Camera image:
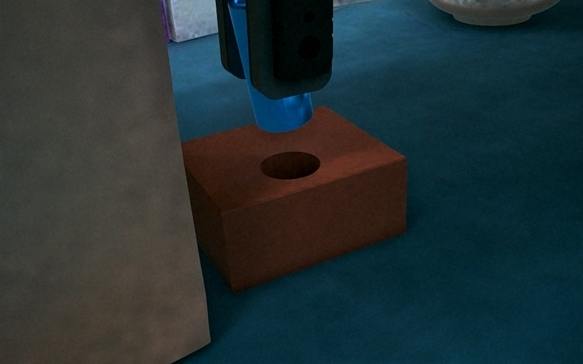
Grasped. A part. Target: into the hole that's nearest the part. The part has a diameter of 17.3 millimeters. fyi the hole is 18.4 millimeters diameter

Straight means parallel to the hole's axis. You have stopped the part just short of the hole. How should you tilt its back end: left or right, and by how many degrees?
Right, 6.8°
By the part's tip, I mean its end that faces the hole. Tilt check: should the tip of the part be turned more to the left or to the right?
left
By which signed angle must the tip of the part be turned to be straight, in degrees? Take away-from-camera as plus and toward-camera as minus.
-4.1°
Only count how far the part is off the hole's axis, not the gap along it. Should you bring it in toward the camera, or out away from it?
In toward the camera
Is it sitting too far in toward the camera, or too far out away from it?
Too far out away from it
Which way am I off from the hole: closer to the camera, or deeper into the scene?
Deeper into the scene.
